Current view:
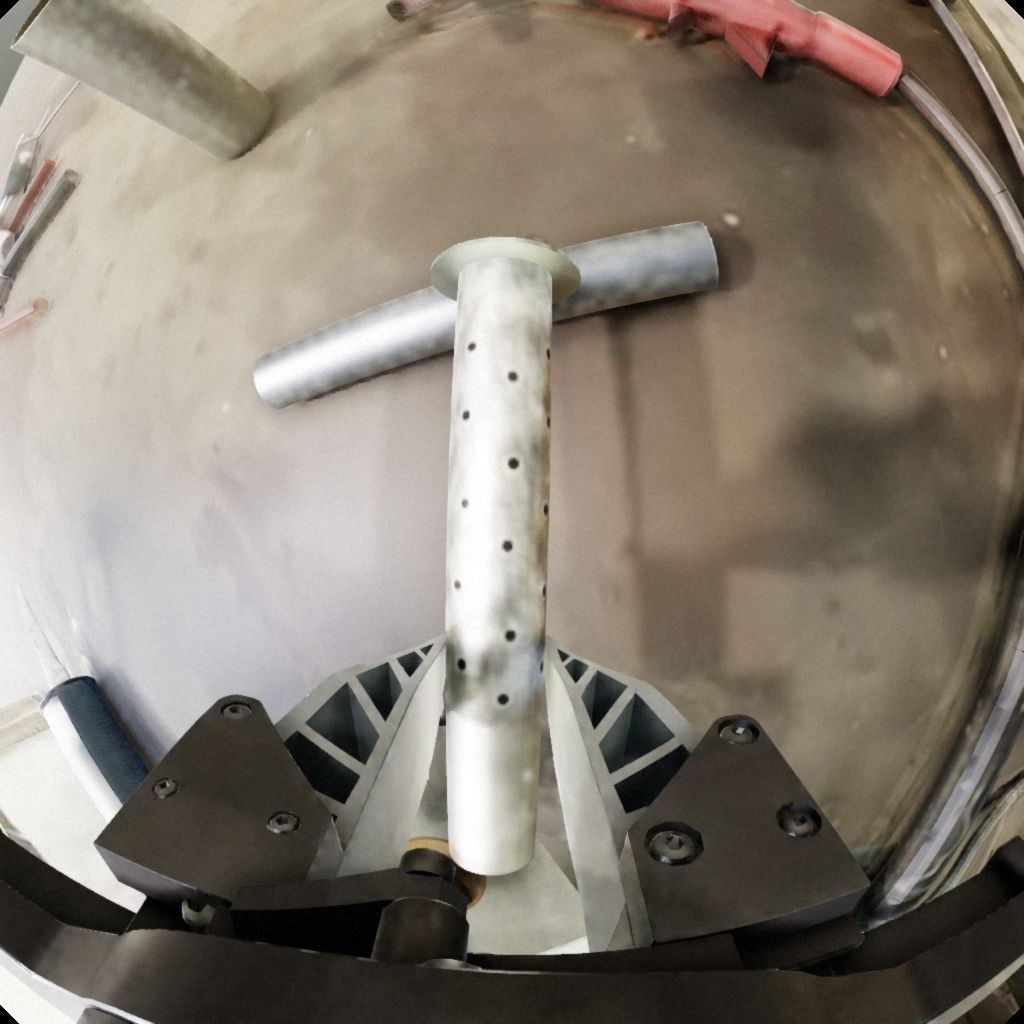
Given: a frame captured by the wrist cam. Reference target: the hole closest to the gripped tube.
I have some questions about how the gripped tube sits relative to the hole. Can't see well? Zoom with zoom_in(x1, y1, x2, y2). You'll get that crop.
zoom_in(260, 520, 650, 910)
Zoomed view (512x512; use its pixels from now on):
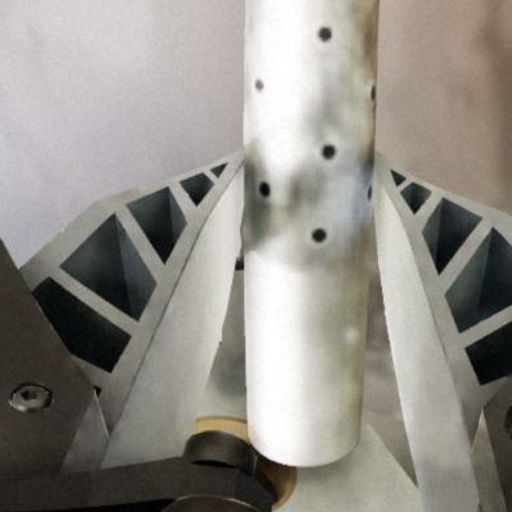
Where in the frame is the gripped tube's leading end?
(304, 433)
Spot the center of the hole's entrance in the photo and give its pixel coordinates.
(228, 464)
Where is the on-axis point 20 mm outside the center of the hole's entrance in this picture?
(244, 404)
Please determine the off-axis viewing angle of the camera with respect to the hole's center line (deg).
37
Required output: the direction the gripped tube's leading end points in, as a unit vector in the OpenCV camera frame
[-0.03, 1.00, -0.01]
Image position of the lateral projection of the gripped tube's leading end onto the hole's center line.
(232, 450)
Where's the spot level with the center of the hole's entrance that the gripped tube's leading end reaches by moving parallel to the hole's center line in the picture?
(299, 447)
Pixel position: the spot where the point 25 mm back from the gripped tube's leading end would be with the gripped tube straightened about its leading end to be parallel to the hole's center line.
(333, 351)
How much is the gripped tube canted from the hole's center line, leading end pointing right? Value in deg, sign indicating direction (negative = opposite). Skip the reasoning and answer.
+13
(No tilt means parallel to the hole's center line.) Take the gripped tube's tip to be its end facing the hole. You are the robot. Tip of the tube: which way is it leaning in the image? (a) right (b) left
a
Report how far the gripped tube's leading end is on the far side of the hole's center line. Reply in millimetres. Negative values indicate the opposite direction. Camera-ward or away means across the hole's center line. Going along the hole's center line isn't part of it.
+10.4
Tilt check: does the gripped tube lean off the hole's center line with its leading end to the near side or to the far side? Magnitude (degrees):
9° to the near side
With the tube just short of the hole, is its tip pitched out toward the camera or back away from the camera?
Out toward the camera
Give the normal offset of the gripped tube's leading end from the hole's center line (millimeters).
16.4
